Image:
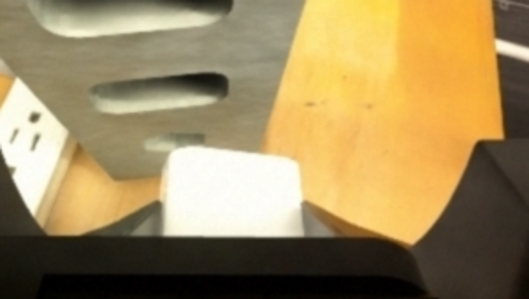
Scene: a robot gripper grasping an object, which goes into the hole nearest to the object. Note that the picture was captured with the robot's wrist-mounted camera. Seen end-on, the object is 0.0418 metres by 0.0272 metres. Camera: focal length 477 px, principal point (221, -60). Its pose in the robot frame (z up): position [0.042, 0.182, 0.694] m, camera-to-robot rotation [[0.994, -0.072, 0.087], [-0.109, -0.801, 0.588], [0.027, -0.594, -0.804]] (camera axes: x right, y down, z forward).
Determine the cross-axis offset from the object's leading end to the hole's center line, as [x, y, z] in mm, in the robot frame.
[-21.1, 0.0, 3.4]
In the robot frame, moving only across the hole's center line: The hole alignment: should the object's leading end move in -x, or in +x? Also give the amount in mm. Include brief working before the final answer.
Move right ≈ -21.1 mm, along [1.00, 0.00, 0.00]
Move away from the camera ≈ -3.5 mm, along [0.00, 0.00, -1.00]
x: -21.1 × 1.0 + -3.5 × 0.0 = -21.1 mm
So: 21.1 mm -x
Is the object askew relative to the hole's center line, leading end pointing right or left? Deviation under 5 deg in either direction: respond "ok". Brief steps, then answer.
Leading end at (229, 168)
10 mm back along its center line: (229, 202)
If it were straight, that would be at (233, 203)
The difference has a component of 3.8 px left
At about 3.24 px/mm, that's 3.8 / 3.24 = 1.2 mm
Its rear end leans asin(1.2 / 10) = 7° that way, so its leading end points right
So: right
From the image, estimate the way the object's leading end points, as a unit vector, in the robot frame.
[0.12, 0.98, -0.17]
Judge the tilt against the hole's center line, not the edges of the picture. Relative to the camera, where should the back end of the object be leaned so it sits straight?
Away from the camera
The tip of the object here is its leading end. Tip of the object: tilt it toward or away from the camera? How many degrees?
Toward, 10°
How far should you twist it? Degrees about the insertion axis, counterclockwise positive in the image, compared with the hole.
+16
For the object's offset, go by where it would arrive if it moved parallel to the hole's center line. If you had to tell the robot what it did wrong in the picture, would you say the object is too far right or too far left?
I'd say it's too far right.
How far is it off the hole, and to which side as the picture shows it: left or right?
21.1 mm to the right
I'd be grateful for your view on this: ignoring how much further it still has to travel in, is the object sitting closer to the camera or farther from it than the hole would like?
farther
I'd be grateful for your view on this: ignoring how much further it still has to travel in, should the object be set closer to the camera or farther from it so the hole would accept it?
closer
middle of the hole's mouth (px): (160, 94)
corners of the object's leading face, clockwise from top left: (174, 143), (306, 159), (276, 189), (157, 176)
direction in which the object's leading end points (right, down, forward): [0.01, -0.69, 0.72]
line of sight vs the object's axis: 69 deg
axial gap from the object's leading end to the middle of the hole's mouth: 25.1 mm
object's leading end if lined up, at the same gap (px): (163, 173)
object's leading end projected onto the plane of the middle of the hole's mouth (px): (221, 91)
